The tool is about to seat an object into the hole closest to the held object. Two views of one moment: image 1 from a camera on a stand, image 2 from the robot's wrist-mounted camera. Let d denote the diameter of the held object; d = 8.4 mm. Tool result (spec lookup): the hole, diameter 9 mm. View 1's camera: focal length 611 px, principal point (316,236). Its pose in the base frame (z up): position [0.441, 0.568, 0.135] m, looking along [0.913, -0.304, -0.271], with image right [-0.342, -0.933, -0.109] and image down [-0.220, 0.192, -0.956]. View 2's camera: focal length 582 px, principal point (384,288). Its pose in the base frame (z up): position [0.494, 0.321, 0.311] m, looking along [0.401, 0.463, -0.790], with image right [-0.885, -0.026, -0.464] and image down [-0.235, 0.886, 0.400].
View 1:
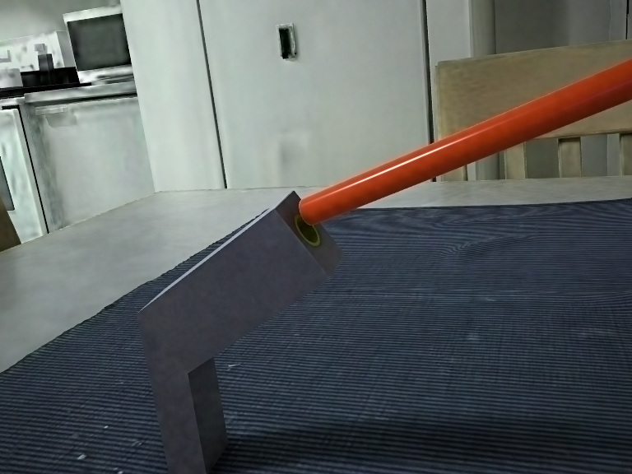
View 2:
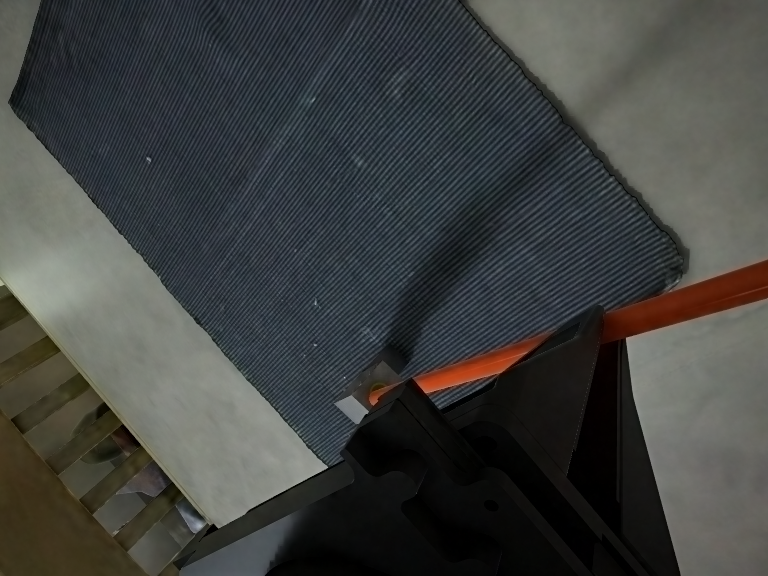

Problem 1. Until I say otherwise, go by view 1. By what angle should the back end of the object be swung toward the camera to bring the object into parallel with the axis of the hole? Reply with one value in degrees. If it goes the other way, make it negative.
-6.6
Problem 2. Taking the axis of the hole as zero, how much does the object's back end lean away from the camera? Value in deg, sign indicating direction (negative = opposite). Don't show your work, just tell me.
-6.6
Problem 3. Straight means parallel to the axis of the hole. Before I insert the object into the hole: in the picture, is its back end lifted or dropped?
Dropped
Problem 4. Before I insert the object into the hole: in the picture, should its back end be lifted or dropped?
Lifted
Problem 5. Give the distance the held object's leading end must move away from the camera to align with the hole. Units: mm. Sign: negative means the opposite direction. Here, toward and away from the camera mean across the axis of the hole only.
1
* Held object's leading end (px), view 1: (307,212)
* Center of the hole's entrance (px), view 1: (307,230)
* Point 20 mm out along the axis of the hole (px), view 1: (359,192)
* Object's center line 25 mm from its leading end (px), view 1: (381,182)
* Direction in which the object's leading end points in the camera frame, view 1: [-0.81, 0.31, 0.50]
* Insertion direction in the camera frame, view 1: [-0.74, 0.53, 0.41]
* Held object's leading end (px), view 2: (376,398)
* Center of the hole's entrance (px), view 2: (379,393)
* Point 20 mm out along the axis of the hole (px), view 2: (388,389)
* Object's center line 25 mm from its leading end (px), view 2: (398,391)
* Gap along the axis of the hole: 4 mm
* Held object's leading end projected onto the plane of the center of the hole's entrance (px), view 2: (374,399)
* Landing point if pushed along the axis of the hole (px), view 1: (298,218)
